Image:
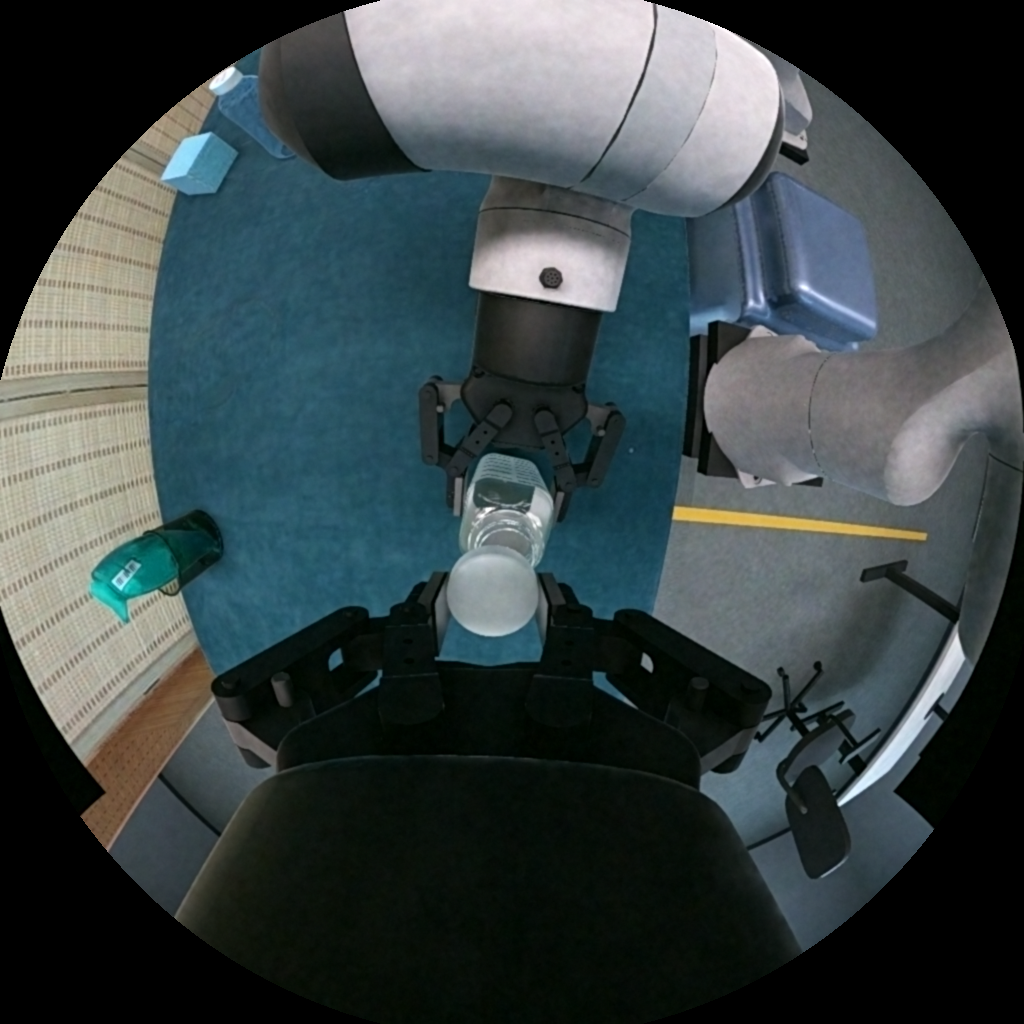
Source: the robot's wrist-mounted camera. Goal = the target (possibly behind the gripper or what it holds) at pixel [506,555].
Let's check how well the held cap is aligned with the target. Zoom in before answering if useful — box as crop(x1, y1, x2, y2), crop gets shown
crop(430, 490, 590, 650)
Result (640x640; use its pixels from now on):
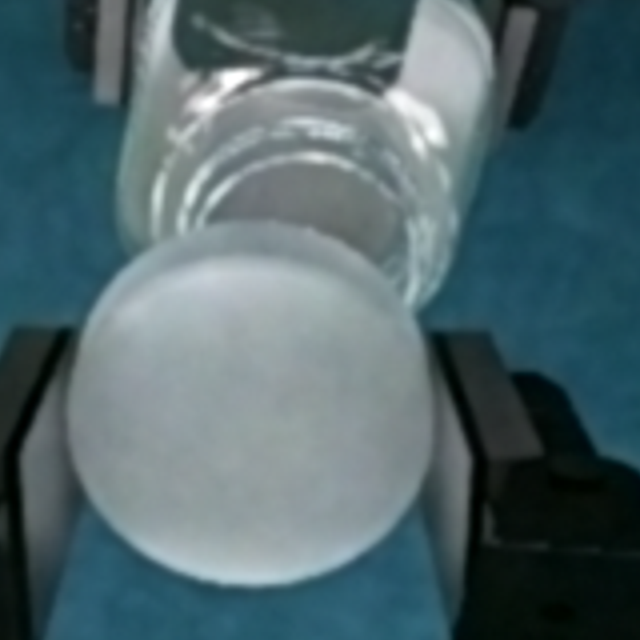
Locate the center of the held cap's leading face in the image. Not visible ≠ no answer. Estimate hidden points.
(252, 386)
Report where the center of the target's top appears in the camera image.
(304, 263)
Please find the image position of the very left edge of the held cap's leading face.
(77, 383)
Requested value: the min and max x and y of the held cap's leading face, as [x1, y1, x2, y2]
[77, 220, 427, 537]
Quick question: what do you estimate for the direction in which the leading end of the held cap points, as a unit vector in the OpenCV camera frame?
[-0.03, -0.22, 0.98]
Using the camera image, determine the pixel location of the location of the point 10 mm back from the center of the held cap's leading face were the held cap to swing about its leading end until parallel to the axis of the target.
(250, 433)
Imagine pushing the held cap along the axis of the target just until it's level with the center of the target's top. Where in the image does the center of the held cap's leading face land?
(258, 242)
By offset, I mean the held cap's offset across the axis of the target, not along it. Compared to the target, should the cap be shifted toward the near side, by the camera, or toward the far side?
Toward the far side, 3.2 mm.
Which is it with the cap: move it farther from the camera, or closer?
Move it farther from the camera, 3.2 mm.
